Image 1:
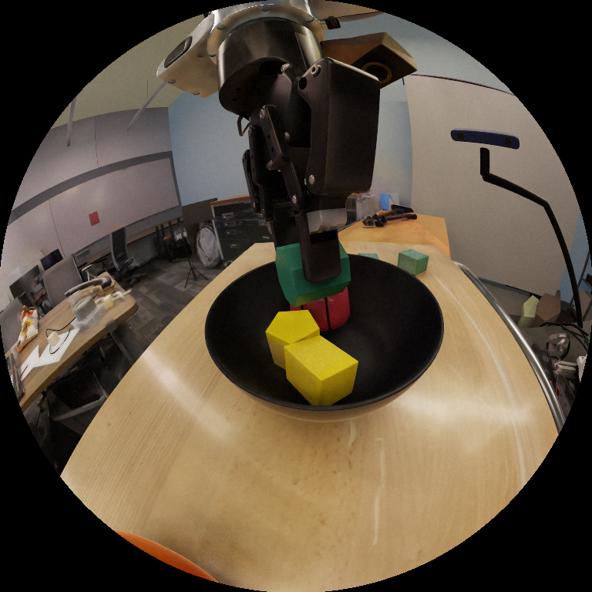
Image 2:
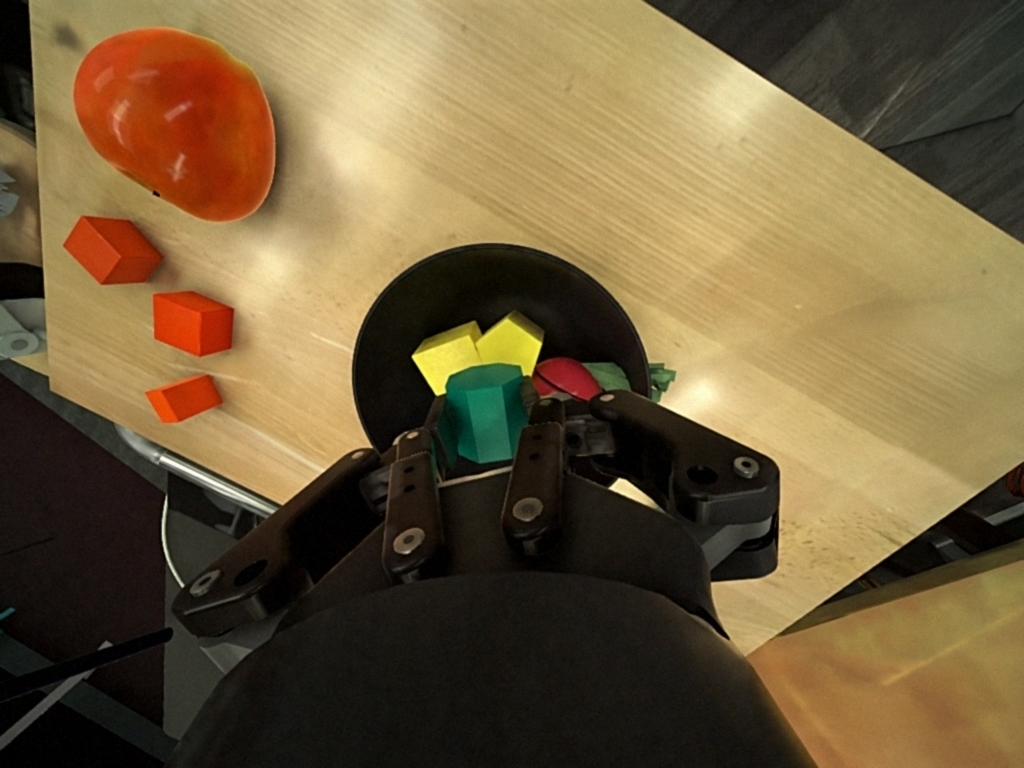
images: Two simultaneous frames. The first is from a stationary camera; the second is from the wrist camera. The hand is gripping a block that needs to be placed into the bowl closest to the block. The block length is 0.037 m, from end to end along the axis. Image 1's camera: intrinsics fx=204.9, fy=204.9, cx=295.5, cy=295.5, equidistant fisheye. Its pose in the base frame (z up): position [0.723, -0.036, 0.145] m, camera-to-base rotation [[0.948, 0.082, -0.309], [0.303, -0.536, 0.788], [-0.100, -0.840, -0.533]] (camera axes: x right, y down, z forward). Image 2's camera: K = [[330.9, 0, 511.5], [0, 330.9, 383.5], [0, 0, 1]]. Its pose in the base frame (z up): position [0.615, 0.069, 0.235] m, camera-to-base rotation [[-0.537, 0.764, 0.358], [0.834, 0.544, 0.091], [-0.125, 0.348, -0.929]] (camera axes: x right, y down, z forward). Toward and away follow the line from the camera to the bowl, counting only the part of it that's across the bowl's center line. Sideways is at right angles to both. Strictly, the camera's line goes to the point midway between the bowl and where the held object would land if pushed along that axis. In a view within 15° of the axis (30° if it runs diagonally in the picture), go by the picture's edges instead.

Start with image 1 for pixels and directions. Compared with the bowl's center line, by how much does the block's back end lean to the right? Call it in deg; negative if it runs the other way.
-4.4
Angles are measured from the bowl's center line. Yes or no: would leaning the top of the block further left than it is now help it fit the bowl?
no
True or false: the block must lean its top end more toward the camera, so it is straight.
True
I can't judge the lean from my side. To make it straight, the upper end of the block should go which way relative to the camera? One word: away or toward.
toward
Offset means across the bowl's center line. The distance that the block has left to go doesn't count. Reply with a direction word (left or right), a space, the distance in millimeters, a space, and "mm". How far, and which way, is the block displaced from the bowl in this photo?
left 6 mm
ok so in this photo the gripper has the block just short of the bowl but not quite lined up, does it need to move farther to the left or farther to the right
farther to the right
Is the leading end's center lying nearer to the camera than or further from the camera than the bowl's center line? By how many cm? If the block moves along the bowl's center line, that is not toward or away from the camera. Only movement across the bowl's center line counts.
0.4 cm nearer
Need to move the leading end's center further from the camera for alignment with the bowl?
yes
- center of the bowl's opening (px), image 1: (323,297)
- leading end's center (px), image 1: (314,295)
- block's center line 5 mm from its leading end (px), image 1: (313,289)
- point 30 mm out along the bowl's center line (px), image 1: (321,258)
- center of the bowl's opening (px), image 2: (494,404)
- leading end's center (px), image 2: (490,396)
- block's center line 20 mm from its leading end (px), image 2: (490,410)
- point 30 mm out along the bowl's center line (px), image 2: (483,429)
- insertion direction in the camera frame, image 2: [0.12, -0.35, 0.93]
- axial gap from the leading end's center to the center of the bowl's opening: 0.4 cm
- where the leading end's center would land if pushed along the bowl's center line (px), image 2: (491,393)
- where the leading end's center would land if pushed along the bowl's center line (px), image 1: (315,300)
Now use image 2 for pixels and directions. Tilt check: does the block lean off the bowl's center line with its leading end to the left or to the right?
left
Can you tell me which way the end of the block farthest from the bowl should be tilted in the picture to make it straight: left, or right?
Left
